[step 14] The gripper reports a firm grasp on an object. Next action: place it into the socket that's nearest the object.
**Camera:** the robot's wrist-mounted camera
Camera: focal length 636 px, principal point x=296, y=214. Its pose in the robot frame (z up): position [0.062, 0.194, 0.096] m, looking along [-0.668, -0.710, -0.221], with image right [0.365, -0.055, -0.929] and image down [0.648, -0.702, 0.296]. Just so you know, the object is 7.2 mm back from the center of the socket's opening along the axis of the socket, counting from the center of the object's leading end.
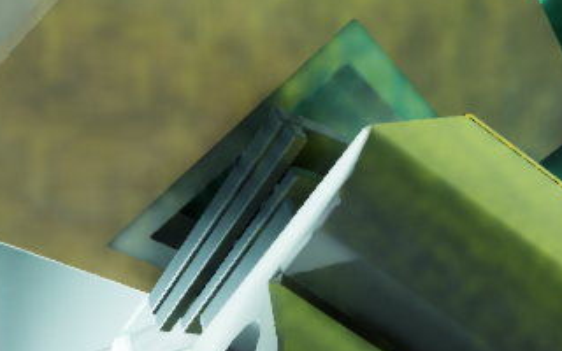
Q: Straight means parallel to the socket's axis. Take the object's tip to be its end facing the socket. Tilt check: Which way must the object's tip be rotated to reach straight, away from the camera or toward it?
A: The tip must be rotated 5.4° toward the camera.
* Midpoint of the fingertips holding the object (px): x=370, y=327
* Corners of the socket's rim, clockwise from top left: x=148, y=237, x=346, y=60, x=459, y=179, x=300, y=304
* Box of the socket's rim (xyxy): [148, 60, 459, 304]

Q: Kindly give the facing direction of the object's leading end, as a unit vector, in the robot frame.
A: [-1.00, -0.01, -0.04]

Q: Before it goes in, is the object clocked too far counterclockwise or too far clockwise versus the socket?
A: counterclockwise

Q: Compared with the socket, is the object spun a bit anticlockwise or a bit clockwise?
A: anticlockwise
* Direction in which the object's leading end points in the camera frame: [-0.33, -0.65, 0.68]

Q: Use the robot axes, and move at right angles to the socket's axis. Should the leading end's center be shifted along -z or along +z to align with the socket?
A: -z

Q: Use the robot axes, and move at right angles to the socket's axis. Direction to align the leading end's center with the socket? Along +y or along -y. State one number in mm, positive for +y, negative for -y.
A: -0.8
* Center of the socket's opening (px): x=319, y=206
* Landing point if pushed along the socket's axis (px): x=295, y=210

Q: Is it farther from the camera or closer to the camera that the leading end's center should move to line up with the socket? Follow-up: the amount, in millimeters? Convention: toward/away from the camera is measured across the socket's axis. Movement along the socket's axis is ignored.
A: 2.2 mm farther

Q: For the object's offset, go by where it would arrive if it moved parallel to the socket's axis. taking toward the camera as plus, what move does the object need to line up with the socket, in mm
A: -2.2 mm

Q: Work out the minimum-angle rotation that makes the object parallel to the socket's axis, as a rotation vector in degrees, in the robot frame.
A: [0, 2, -5]
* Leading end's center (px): x=310, y=238
